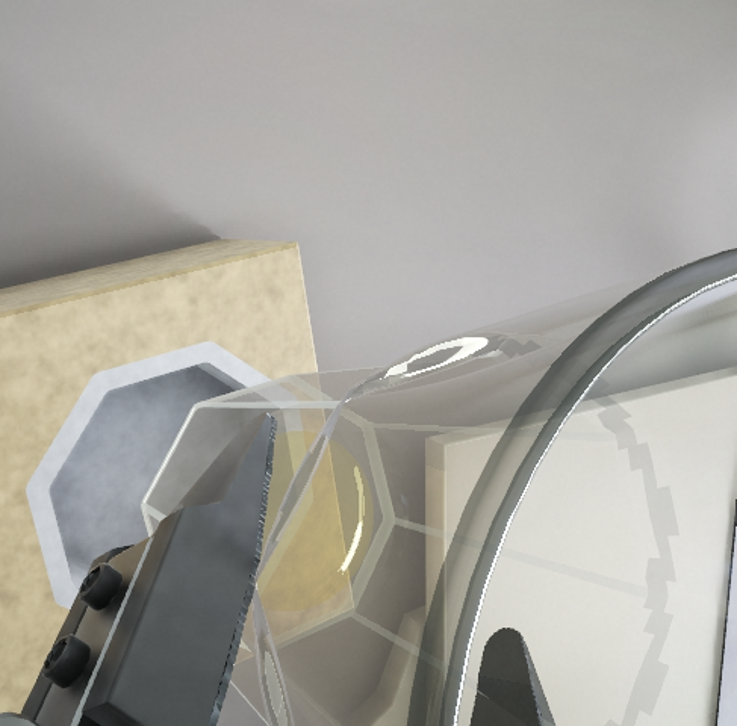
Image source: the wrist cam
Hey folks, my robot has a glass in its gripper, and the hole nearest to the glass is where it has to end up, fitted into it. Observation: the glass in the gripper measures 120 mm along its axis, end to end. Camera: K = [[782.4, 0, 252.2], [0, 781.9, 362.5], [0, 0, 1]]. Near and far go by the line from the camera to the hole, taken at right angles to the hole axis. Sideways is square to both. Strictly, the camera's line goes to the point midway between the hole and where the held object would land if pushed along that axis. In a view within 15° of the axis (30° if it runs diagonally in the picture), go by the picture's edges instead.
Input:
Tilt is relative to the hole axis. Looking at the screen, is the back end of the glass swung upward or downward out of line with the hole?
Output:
upward

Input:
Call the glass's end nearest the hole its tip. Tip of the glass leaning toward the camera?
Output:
No

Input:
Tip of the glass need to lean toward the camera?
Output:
Yes

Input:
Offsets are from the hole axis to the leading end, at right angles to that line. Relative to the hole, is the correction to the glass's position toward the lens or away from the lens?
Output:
Toward the lens

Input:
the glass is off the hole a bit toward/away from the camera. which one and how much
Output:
away, 8.6 mm

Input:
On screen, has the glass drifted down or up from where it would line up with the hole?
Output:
Up

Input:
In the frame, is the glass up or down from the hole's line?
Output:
It's up from the line in the frame.

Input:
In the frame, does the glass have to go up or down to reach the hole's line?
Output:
It has to go down in the frame.
